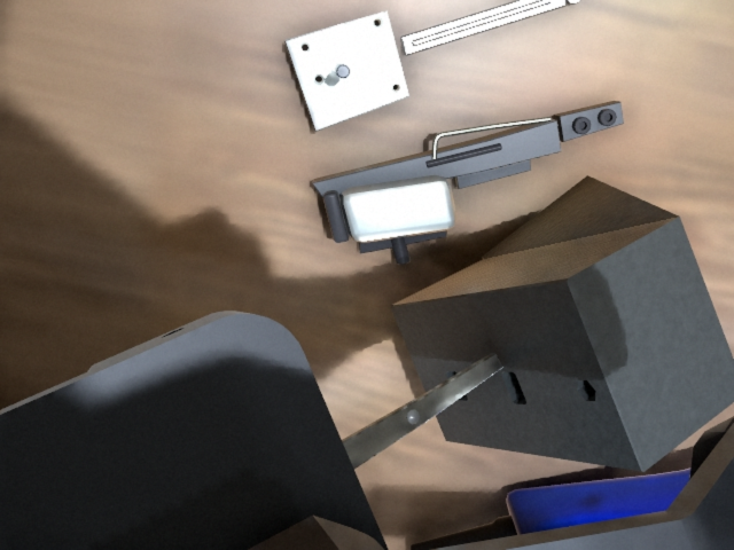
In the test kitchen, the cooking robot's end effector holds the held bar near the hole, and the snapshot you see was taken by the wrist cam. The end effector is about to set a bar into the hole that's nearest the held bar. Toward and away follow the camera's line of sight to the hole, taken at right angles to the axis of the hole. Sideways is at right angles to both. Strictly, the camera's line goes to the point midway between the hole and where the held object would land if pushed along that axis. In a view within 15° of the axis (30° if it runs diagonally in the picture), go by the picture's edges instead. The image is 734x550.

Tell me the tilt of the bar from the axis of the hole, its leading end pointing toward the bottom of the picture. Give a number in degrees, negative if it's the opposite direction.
-1
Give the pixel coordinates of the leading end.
(498, 359)
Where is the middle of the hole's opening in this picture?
(513, 388)
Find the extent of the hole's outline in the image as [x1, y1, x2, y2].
[500, 371, 527, 404]
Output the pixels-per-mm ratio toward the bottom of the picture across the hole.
3.6
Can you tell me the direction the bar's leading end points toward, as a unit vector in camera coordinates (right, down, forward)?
[0.79, -0.39, 0.47]
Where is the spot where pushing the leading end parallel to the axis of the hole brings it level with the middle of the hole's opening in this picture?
(501, 358)
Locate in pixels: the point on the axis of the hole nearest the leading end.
(511, 389)
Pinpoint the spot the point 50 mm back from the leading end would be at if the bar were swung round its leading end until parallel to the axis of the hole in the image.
(353, 445)
